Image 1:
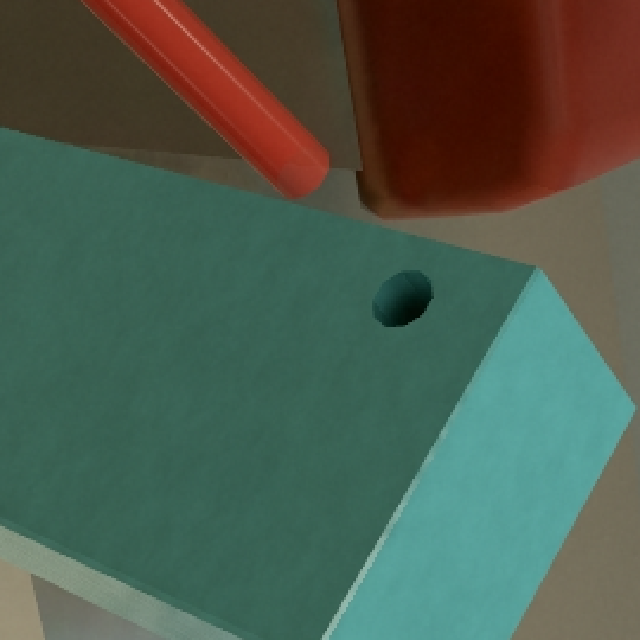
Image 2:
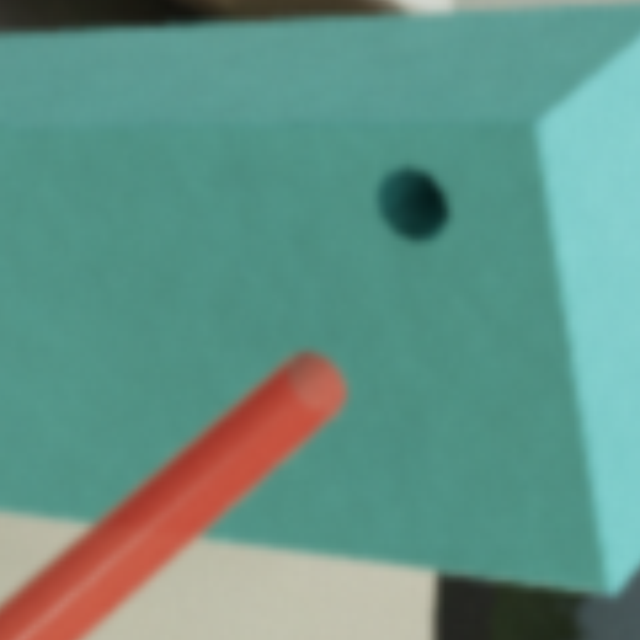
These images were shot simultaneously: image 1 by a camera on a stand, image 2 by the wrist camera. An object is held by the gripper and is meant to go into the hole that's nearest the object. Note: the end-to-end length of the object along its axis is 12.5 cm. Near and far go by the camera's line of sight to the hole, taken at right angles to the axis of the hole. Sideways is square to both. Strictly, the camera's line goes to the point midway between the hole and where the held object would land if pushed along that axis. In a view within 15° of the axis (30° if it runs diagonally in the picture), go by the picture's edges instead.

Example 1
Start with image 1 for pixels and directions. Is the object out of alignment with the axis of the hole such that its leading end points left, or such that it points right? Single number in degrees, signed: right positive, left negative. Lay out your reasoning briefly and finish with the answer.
Leading end at (303, 172)
20 mm back along its center line: (159, 28)
If it were straight, that would be at (179, 18)
The difference has a component of 21.4 px left
At about 12.89 px/mm, that's 21.4 / 12.89 = 1.7 mm
Its rear end leans asin(1.7 / 20) = 5° that way, so its leading end points right
Final answer: 5
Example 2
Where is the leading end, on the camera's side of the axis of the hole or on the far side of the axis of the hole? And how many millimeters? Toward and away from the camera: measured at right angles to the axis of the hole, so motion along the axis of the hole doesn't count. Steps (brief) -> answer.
Image 1: leading end at (303, 172), hole at (402, 298)
Image 2: leading end at (316, 382), hole at (412, 205)
Let g be the gap along the axis, d the offset away from image 1's camera, and s the offset to the right in image 1
s ≈ 0.3 mm
In image 1 it looks 13.8 mm out along the axis: 0.69 g + 0.72 d = 13.8
In image 2 it looks 5.8 mm across the axis (down is positive): -0.87 d - 0.49 s = 5.8
Solving: g = 27.1 mm, d = -6.8 mm
Final answer: Camera's side, 6.8 mm
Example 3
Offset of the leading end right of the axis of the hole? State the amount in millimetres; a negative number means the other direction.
0.3
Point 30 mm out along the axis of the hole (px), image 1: (251, 113)
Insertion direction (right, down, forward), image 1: [0.42, 0.46, 0.78]
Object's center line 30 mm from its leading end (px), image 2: (71, 596)
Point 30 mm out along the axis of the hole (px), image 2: (220, 362)
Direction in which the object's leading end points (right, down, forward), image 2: [0.65, -0.54, 0.53]
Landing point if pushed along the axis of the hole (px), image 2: (483, 236)
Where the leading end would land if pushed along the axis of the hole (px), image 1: (436, 336)
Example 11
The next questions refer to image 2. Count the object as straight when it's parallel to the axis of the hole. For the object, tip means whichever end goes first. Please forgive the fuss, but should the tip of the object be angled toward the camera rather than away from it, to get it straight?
No
